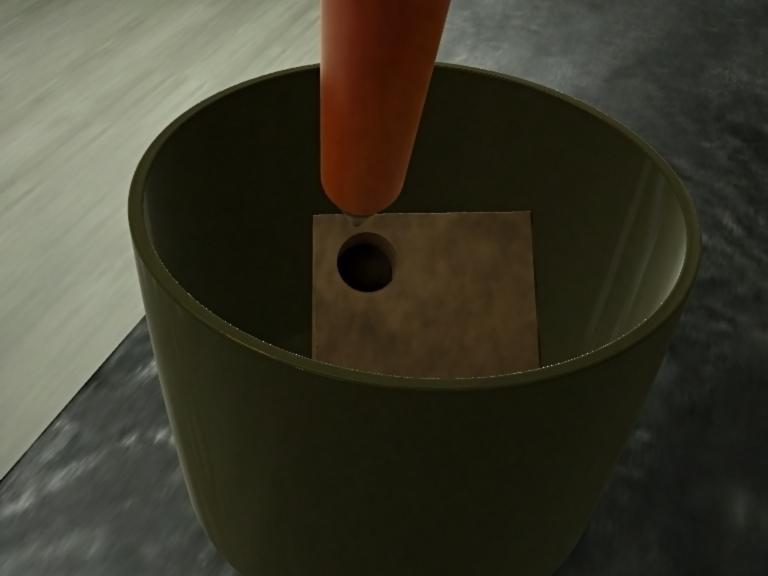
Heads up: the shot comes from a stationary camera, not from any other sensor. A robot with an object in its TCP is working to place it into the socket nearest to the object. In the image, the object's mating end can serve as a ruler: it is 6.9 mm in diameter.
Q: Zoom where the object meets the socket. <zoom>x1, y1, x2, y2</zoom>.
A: <zoom>280, 150, 470, 340</zoom>
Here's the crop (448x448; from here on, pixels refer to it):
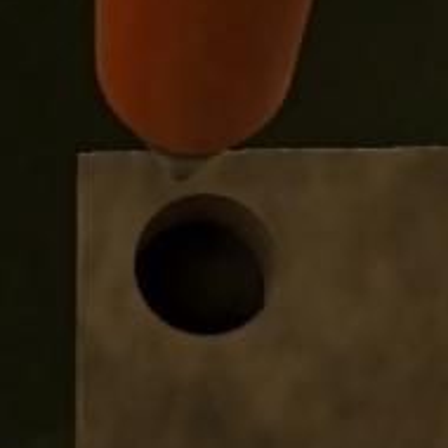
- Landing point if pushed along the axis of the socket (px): (164, 241)
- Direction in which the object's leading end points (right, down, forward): [-0.07, 0.23, 0.97]
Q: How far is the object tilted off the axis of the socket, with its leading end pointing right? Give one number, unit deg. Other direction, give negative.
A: +1
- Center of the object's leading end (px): (180, 171)
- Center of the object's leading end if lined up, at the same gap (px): (229, 198)
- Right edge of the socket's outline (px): (277, 265)
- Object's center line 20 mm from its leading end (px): (192, 74)
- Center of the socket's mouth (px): (206, 264)
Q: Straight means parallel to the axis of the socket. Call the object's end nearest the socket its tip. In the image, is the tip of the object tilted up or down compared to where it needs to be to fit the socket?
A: down
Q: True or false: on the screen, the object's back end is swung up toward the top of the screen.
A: True
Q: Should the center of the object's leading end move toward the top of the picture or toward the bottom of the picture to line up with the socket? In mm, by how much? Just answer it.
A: Down, 2 mm
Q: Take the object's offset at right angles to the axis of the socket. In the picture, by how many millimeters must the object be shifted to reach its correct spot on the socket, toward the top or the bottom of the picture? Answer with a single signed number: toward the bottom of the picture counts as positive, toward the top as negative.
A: +2 mm
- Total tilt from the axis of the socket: 5°
